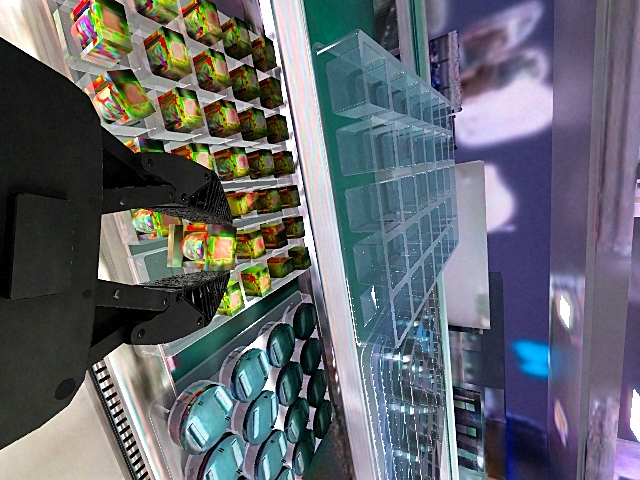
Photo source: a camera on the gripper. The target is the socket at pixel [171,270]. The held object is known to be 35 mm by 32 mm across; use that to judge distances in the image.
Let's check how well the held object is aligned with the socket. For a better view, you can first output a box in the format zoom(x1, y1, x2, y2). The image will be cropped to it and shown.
zoom(50, 150, 250, 350)
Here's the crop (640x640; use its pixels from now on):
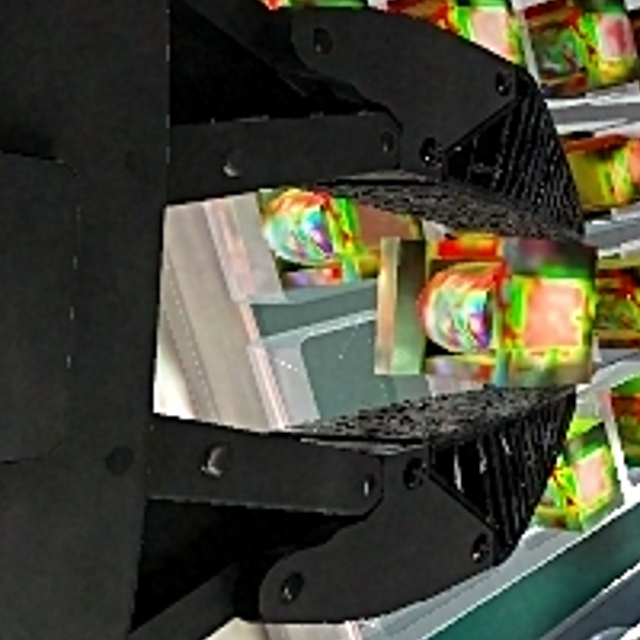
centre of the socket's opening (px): (389, 385)
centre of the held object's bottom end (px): (441, 306)
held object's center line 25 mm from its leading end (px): (492, 309)
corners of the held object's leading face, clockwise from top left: (380, 252), (501, 260), (496, 355), (374, 357)
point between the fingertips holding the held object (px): (563, 313)
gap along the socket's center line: 36.2 mm
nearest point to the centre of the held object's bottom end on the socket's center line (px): (468, 387)
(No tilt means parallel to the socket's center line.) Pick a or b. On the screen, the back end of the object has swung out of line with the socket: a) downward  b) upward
a
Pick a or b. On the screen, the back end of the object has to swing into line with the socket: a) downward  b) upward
b
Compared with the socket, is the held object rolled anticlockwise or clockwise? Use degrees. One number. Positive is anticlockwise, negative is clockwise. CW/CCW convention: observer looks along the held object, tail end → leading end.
-16
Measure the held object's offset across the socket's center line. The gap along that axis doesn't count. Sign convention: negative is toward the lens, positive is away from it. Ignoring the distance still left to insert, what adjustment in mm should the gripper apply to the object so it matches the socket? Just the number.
8.2
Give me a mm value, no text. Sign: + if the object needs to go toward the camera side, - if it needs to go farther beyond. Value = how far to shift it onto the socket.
-8.2
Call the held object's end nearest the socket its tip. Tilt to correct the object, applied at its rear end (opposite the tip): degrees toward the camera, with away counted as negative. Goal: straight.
-7°
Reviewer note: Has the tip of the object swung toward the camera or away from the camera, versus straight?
The tip has swung 7° away from the camera.
